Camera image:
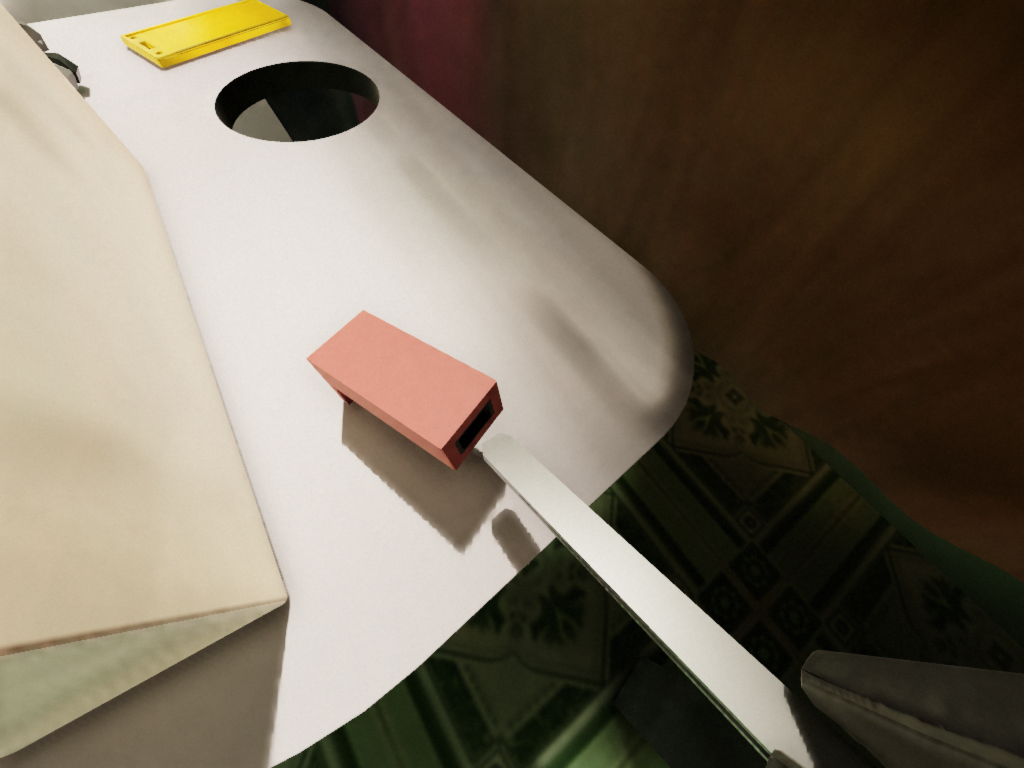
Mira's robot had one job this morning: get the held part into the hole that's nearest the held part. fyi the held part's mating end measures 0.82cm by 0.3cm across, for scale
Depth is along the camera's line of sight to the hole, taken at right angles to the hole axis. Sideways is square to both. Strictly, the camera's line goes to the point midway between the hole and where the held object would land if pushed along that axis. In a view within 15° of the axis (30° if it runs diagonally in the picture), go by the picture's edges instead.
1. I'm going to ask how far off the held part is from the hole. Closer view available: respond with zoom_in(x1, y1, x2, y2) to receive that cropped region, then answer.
zoom_in(430, 380, 600, 550)
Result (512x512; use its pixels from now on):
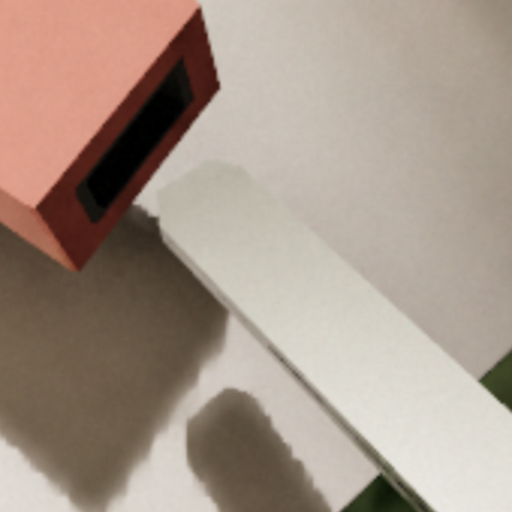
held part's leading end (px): (182, 182)
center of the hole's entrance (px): (138, 141)
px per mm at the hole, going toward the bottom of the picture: 13.1
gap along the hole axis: 3.3 mm
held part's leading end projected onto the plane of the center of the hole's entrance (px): (149, 162)

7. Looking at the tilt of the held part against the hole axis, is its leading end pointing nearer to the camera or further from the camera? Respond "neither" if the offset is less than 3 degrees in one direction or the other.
further

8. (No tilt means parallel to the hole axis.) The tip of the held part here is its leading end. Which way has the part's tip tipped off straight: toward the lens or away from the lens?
Away from the lens, by 12°.

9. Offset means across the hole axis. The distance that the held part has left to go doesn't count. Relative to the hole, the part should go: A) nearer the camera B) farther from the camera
A

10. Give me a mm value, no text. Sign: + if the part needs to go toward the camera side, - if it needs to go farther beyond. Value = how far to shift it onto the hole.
4.0

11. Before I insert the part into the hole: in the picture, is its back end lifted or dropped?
Dropped

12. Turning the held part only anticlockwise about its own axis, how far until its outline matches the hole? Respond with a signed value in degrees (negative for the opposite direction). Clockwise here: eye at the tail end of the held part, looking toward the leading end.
+9

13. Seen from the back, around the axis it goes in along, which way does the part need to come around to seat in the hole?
Counterclockwise
